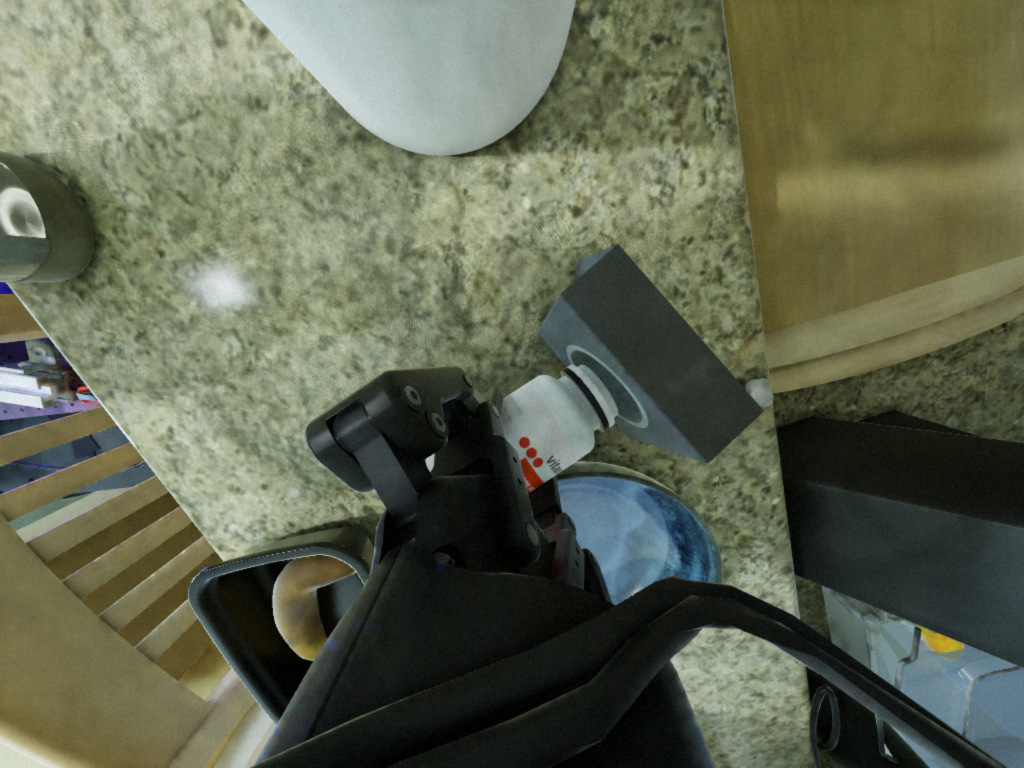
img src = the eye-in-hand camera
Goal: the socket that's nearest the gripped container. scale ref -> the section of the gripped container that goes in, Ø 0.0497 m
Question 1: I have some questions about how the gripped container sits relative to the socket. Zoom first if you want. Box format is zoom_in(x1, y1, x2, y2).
zoom_in(480, 320, 690, 530)
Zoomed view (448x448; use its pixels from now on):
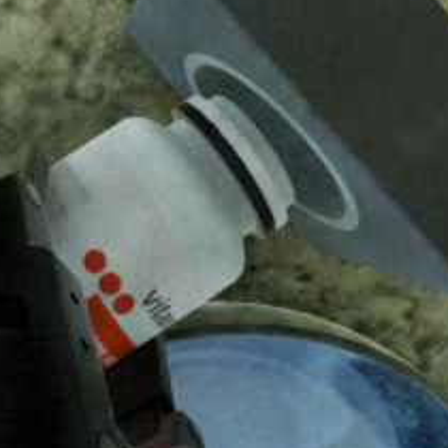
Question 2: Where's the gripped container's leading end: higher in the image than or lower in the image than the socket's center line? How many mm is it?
1 mm higher
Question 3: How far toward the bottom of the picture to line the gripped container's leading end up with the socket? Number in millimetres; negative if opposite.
1
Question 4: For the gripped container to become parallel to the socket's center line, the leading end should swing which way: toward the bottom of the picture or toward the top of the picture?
up
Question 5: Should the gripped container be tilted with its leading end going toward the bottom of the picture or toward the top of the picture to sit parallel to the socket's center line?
up
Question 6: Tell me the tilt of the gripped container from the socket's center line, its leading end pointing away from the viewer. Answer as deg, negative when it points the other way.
-1
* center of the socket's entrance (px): (264, 142)
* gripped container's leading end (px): (252, 149)
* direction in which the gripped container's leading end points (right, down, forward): [0.83, -0.55, 0.02]
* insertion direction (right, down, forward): [0.75, -0.66, 0.06]
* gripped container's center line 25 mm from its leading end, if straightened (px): (181, 213)
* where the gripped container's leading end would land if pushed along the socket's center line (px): (260, 142)
